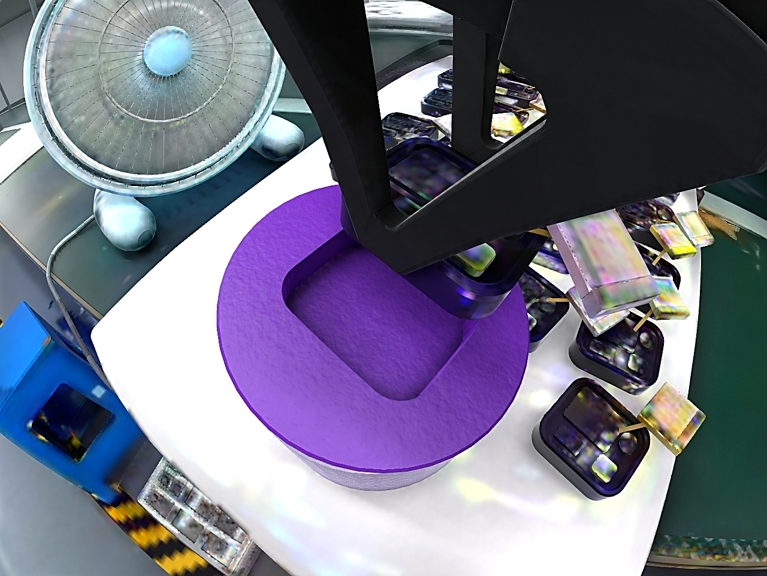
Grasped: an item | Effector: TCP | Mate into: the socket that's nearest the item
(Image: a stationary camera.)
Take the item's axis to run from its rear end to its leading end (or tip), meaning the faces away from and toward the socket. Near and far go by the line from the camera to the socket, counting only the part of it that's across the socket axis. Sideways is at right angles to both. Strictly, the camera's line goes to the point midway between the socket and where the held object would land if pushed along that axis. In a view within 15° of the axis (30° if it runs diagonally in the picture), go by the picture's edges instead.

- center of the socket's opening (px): (383, 300)
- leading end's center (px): (440, 232)
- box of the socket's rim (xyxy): [267, 211, 490, 416]
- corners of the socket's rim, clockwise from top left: (267, 287), (367, 211), (490, 311), (404, 416)
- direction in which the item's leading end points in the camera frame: [-0.14, 0.53, 0.84]
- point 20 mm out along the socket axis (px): (397, 262)
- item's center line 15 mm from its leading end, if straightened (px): (458, 195)
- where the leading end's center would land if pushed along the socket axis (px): (424, 266)
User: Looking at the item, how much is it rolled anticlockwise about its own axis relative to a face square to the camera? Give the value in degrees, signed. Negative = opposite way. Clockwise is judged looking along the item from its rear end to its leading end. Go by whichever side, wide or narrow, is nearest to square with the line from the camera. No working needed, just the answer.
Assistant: -19
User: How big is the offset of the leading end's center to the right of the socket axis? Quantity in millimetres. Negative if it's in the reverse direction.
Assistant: 6.9
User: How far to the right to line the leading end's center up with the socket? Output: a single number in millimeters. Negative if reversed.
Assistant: -6.9
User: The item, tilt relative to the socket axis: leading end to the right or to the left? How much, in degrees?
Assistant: 3° right
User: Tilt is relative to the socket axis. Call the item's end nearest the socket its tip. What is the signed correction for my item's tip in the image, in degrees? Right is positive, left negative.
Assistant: -3°
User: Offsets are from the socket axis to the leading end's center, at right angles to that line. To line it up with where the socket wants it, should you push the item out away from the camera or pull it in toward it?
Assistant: Pull in
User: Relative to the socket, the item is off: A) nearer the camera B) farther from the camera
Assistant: B
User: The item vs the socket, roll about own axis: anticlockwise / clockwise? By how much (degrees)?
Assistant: 0°
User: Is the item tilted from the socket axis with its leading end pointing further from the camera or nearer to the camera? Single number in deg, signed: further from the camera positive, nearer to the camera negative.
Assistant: -2
